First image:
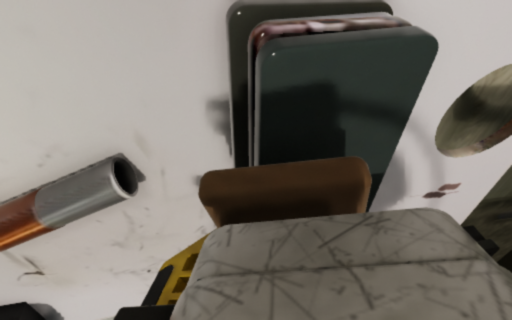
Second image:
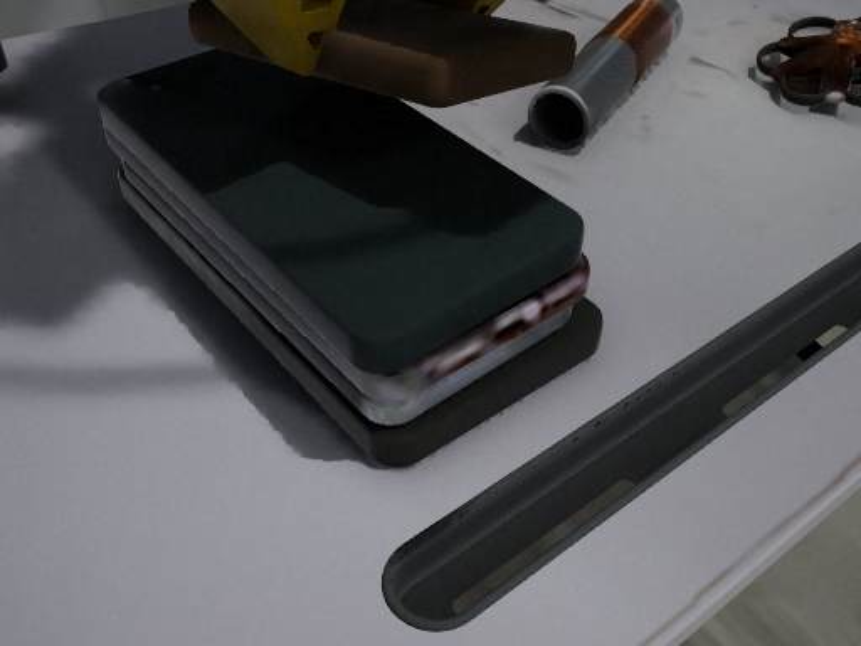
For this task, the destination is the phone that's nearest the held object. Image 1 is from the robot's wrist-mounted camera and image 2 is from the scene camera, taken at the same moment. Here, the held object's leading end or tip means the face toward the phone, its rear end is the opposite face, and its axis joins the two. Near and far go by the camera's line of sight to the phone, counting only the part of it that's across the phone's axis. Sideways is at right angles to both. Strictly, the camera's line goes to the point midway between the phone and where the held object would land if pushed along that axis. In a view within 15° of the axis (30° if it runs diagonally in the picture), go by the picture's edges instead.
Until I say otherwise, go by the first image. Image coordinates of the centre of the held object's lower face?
(290, 219)

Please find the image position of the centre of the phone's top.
(324, 182)

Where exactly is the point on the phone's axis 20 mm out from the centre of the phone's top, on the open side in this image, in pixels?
(339, 211)

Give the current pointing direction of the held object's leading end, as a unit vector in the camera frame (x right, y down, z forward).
[0.00, -0.78, 0.63]

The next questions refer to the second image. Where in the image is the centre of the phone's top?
(316, 147)

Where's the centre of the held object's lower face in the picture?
(378, 59)

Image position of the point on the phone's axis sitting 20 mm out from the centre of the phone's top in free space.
(310, 82)

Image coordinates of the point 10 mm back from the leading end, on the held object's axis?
(379, 22)

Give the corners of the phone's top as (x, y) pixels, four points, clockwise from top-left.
(84, 85), (285, 24), (603, 224), (368, 349)

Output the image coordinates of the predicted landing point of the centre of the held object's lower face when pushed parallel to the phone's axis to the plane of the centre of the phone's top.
(380, 118)

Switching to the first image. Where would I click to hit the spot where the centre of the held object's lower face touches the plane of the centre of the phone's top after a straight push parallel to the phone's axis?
(280, 191)

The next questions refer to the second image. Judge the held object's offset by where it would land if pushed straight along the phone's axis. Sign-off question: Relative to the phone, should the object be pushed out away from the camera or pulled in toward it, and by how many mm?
In toward the camera, 15.0 mm

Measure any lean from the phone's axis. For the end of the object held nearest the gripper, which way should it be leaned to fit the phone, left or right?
left

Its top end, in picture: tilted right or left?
right

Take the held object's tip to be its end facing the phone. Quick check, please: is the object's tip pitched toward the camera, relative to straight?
Yes

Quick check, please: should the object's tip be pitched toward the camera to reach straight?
No

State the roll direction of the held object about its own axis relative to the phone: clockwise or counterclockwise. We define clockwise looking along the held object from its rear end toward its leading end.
Counterclockwise

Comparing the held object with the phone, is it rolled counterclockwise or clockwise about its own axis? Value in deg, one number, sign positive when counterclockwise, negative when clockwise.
12
